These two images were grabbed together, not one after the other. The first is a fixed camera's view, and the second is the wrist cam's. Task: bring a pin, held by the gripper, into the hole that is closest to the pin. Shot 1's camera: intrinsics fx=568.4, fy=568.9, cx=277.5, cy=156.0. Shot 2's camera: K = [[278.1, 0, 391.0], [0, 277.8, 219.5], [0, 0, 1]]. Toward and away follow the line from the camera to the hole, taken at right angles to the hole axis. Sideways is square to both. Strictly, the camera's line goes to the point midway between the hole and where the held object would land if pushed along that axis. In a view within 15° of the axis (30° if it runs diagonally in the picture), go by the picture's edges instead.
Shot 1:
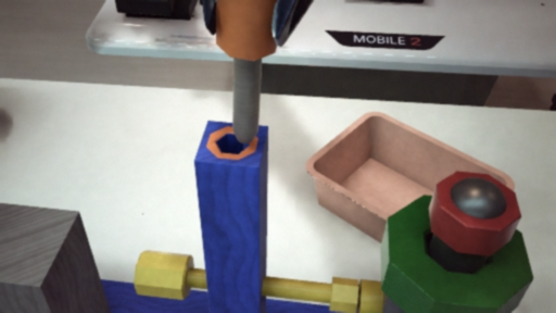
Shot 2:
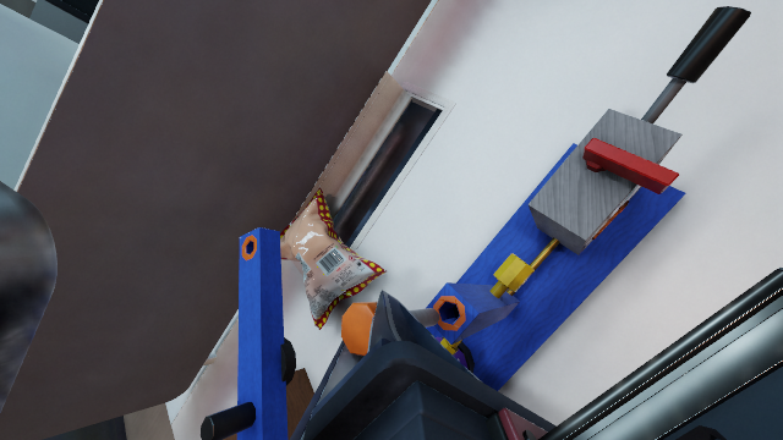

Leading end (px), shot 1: (245, 138)
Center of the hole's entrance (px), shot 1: (232, 142)
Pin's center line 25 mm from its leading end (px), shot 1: (246, 88)
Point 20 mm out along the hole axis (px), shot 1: (230, 102)
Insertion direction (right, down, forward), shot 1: [-0.02, 0.74, 0.67]
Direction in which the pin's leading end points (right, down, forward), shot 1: [-0.06, 0.70, 0.71]
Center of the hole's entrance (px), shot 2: (448, 312)
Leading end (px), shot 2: (435, 316)
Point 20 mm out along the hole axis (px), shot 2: (436, 315)
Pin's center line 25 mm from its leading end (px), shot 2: (414, 319)
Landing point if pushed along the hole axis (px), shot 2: (438, 315)
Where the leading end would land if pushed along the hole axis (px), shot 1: (245, 149)
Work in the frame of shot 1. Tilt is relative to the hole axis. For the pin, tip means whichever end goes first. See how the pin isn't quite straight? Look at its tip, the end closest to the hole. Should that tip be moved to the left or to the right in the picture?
Right
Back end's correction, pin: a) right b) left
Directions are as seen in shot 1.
b
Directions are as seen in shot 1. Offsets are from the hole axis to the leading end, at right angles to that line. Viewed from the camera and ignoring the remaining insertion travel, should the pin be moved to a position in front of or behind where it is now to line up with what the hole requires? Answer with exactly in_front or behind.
behind
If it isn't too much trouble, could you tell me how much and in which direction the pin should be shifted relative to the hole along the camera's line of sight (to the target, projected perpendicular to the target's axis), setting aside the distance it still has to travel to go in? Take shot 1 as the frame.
4.7 mm away from the camera
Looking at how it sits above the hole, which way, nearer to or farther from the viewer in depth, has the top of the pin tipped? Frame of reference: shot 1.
Toward the viewer
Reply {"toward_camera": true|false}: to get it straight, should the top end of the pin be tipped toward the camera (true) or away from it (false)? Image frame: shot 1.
{"toward_camera": false}
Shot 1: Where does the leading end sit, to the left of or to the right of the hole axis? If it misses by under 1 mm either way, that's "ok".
Right
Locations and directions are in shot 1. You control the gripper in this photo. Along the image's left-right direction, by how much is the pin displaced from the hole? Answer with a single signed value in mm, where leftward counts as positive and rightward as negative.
-5.2 mm
